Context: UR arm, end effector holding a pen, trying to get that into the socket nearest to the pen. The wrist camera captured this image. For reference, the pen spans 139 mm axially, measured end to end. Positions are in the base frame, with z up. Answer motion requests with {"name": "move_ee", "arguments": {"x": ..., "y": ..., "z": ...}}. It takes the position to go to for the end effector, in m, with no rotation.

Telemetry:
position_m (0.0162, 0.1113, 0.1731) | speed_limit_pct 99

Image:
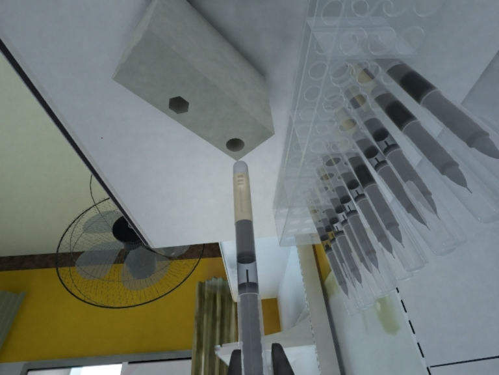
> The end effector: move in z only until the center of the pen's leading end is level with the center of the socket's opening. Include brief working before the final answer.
Now at (0.0162, 0.1113, 0.1731)
Move by (0.0000, 0.0000, -0.0090)
x: 0.0162 + 0.0000 = 0.0162
y: 0.1113 + 0.0000 = 0.1113
z: 0.1731 - 0.0090 = 0.1641
So: {"name": "move_ee", "arguments": {"x": 0.0162, "y": 0.1113, "z": 0.1641}}
